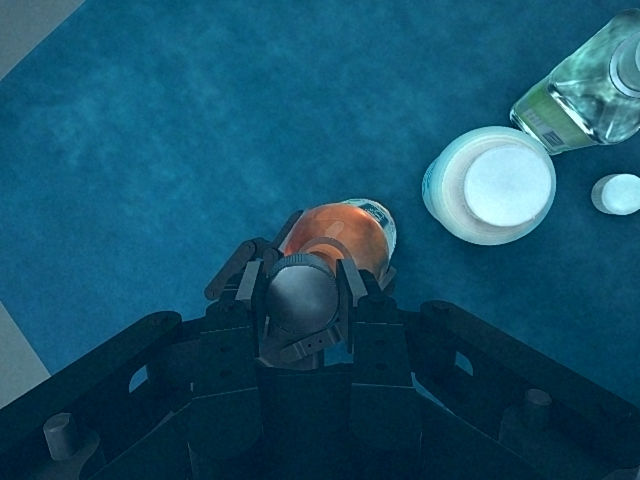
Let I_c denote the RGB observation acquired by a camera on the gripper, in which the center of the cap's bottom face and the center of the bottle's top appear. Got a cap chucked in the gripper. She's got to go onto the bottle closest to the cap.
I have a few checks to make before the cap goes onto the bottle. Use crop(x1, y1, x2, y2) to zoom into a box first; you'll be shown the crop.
crop(270, 200, 380, 310)
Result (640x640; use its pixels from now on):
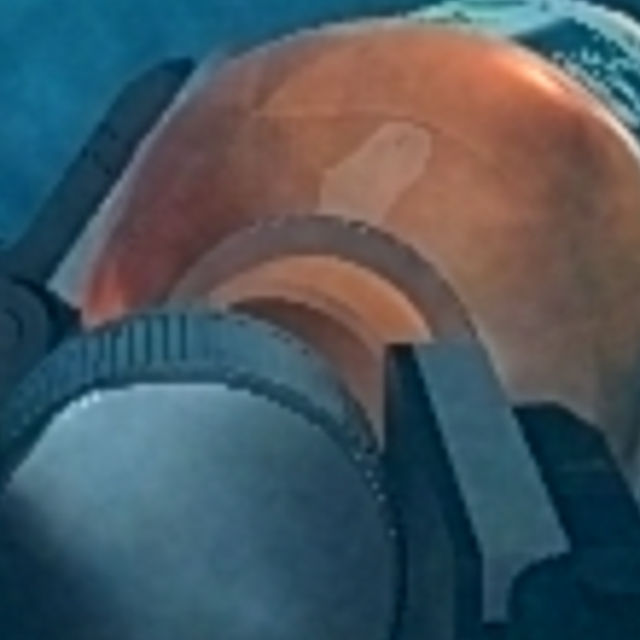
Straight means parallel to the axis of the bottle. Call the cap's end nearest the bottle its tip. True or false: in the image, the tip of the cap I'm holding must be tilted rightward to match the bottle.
True
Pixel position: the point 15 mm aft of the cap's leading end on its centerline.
[186, 571]
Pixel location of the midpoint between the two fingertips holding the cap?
[183, 512]
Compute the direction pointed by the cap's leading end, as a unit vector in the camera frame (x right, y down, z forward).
[-0.06, -0.19, 0.98]
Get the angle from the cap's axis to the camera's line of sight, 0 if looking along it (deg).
17°
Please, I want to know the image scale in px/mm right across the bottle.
11.4
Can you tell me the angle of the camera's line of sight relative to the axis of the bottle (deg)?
17°
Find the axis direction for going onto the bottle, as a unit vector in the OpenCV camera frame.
[0.21, -0.12, 0.97]
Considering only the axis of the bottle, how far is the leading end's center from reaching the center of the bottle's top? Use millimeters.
29.2 mm
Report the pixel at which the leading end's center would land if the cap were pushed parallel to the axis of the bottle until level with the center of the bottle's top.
[272, 424]
